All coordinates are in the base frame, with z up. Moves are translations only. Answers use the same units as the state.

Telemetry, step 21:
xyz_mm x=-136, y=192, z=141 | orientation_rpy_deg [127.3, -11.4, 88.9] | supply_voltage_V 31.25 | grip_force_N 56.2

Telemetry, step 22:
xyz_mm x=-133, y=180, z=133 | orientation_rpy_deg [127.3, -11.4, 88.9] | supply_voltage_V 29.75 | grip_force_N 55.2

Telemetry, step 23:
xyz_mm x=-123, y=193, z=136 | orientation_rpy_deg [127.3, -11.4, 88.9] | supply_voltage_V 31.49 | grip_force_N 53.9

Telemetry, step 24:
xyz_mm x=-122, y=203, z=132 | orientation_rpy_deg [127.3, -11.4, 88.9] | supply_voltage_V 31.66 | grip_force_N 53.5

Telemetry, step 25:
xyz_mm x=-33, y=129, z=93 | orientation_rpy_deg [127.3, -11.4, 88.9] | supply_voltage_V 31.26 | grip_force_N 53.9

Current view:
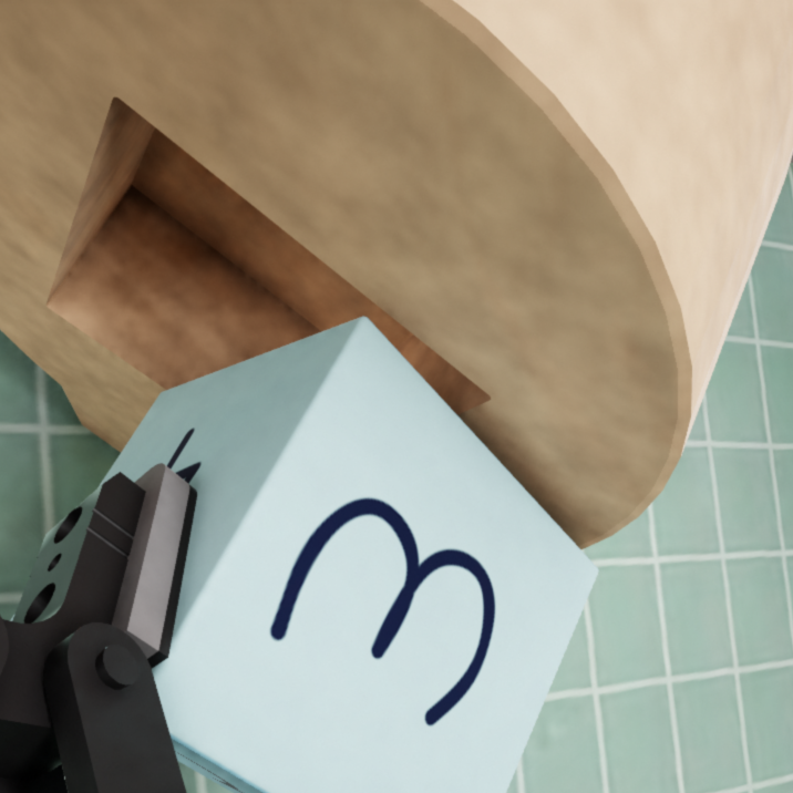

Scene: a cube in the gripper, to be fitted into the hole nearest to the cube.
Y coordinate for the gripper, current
129 mm
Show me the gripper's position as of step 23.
x=-123, y=193, z=136
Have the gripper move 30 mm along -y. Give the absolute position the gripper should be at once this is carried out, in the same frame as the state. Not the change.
x=-33, y=99, z=93
